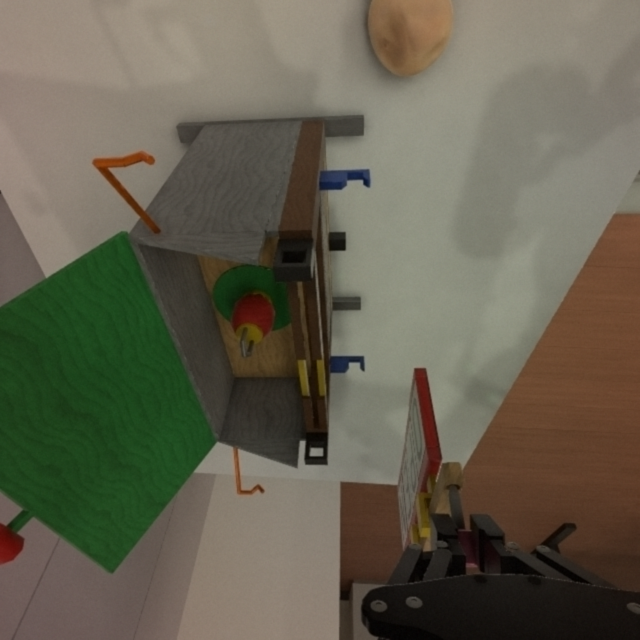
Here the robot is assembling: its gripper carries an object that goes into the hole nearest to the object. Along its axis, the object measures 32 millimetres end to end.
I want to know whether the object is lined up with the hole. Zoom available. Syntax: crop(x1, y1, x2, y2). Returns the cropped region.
crop(410, 450, 510, 550)
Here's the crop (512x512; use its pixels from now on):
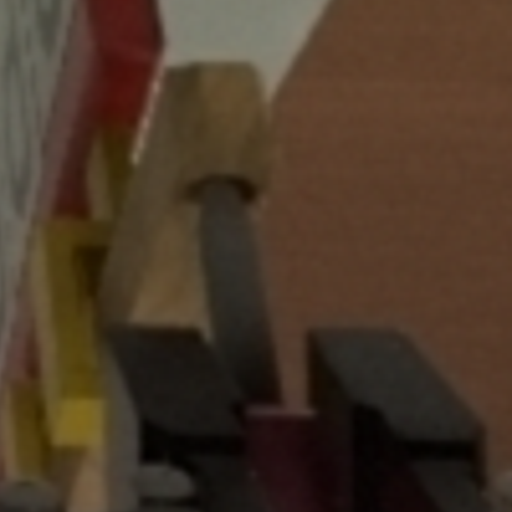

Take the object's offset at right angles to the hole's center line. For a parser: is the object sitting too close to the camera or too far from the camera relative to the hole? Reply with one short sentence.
It is too close to the camera.

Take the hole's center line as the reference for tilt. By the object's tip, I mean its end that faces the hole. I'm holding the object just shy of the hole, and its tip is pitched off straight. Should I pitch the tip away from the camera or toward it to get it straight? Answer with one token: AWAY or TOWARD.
AWAY

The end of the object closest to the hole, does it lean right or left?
It leans right.

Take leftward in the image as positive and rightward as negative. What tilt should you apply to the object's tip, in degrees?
3°

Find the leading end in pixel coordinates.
(218, 182)

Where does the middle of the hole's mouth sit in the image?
(219, 191)

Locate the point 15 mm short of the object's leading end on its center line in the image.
(246, 366)

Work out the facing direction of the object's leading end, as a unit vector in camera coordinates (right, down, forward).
[0.02, -0.83, 0.56]

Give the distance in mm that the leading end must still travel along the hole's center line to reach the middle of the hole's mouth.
0.8 mm

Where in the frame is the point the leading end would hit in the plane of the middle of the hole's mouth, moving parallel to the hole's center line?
(217, 174)

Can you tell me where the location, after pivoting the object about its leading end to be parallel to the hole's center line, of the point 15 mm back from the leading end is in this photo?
(252, 355)
